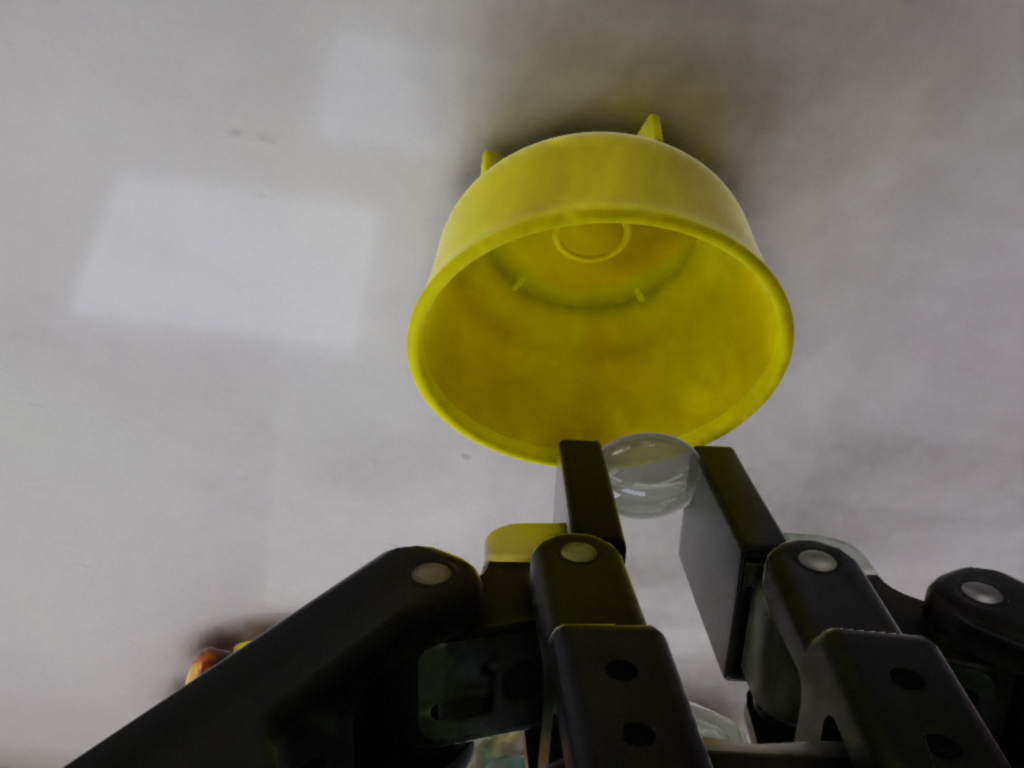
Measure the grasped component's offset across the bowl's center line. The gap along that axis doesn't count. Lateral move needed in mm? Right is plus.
-6 mm
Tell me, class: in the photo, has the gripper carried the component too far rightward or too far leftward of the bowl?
It has carried it too far rightward.
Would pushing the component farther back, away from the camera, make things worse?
Yes
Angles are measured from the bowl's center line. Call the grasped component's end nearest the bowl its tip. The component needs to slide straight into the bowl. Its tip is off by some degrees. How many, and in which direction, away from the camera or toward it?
4 degrees, away from the camera.
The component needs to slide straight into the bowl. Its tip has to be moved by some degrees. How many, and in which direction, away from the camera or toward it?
4 degrees, toward the camera.
